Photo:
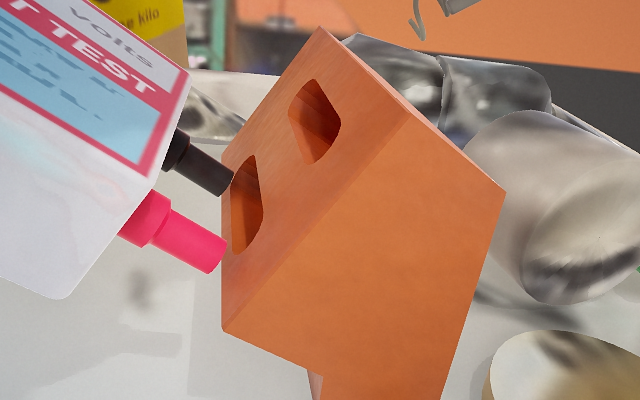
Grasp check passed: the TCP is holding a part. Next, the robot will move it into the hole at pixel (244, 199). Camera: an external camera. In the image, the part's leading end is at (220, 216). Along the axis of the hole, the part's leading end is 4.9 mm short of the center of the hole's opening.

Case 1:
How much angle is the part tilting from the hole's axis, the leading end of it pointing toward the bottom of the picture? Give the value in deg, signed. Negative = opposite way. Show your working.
Leading end at (220, 216)
30 mm back along its center line: (99, 144)
If it were straight, that would be at (97, 146)
The difference has a component of 3.2 px toward the top of the picture
At about 4.89 px/mm, that's 3.2 / 4.89 = 0.7 mm
Its back end leans asin(0.7 / 30) = 1° that way, so its leading end points toward the bottom of the picture
Final answer: 1
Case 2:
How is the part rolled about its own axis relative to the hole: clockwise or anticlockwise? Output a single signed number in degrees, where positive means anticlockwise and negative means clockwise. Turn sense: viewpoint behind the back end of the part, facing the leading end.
-5
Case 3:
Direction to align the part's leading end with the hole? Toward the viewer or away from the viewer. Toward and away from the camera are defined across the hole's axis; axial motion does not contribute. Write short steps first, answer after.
Leading end at (220, 216), hole at (244, 199)
Gap along the axis ≈ 4.9 mm
Pushed straight in, it lands at (238, 226)
Its miss has a component of 8.7 px toward the viewer
Scale that way ≈ 1.29 px/mm
Offset = 8.7 / 1.29 = 6.7 mm
Final answer: Away
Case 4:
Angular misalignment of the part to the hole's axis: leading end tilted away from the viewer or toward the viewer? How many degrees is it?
Toward, 1 degree
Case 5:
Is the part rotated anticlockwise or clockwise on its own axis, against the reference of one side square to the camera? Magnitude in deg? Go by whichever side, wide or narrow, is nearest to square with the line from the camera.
Clockwise, 31 degrees
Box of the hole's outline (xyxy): [229, 154, 263, 254]
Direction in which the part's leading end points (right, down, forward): [0.76, 0.51, 0.41]
